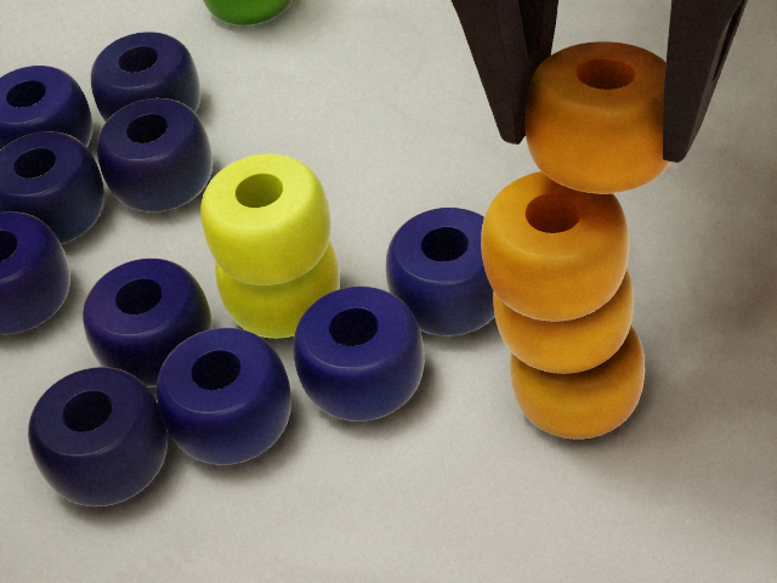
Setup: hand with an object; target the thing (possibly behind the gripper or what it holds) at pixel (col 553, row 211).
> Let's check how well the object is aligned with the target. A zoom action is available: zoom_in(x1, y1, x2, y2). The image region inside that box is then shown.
zoom_in(397, 0, 777, 380)
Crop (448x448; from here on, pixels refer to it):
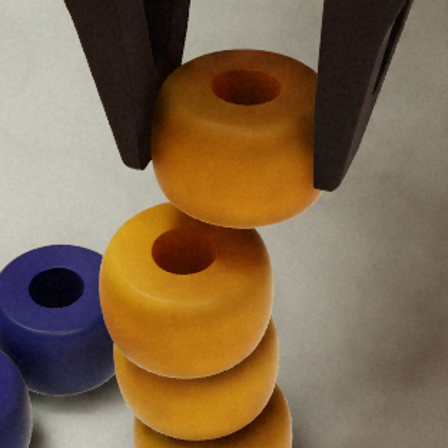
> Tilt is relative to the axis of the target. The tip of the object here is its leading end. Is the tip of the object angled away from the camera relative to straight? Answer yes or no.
no
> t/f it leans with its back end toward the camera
false
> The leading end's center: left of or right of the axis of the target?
Right
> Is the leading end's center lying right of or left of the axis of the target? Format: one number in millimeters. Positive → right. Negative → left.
9
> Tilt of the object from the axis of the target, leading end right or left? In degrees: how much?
3° left
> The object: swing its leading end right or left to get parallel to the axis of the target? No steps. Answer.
Right
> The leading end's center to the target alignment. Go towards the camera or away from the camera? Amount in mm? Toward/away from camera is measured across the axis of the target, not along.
6 mm towards
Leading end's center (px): (239, 186)
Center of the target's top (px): (184, 249)
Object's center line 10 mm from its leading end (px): (243, 133)
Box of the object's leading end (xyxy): [159, 142, 321, 233]
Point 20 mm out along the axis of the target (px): (181, 158)
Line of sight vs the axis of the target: 44°
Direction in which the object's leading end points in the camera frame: [0.04, 0.77, 0.64]
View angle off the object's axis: 56°
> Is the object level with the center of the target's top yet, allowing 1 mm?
No
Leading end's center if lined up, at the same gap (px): (183, 213)
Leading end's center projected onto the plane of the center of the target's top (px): (239, 223)
